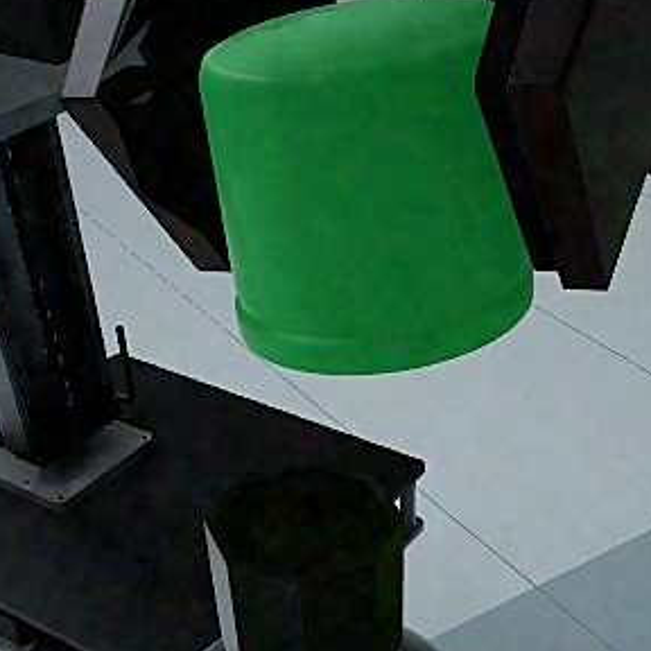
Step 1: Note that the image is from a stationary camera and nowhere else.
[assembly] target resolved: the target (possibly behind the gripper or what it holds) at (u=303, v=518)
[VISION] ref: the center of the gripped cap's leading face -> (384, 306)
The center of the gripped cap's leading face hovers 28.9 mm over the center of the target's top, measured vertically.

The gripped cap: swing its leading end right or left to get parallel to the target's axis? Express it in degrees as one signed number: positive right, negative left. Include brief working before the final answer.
Leading end at (384, 306)
20 mm back along its center line: (361, 94)
If it were straight, that would be at (383, 97)
The difference has a component of 21.2 px left
At about 11.1 px/mm, that's 21.2 / 11.1 = 1.9 mm
Its rear end leans asin(1.9 / 20) = 5° that way, so its leading end points right
=> -5

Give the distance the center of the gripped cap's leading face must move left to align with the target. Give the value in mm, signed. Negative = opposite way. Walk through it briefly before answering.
Leading end at (384, 306), target at (303, 518)
Gap along the axis ≈ 28.9 mm
Pushed straight on, it lands at (386, 528)
Its miss has a component of 81.8 px right
Scale that way ≈ 8.1 px/mm
Offset = 81.8 / 8.1 = 10.1 mm
=> 10.1

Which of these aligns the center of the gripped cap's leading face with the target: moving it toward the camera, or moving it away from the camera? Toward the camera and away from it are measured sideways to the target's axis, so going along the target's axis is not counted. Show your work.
Leading end at (384, 306), target at (303, 518)
Gap along the axis ≈ 28.9 mm
Pushed straight on, it lands at (386, 528)
Its miss has a component of 13.5 px toward the camera
Scale that way ≈ 5.05 px/mm
Offset = 13.5 / 5.05 = 2.7 mm
=> away

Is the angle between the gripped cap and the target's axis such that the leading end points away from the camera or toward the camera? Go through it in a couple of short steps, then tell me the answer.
Leading end at (384, 306)
20 mm back along its center line: (361, 94)
If it were straight, that would be at (383, 97)
The difference has a component of 5.2 px away from the camera
At about 3.85 px/mm, that's 5.2 / 3.85 = 1.4 mm
Its rear end leans asin(1.4 / 20) = 4° that way, so its leading end points toward the camera
=> toward

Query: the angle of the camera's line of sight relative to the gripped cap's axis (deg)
67 deg
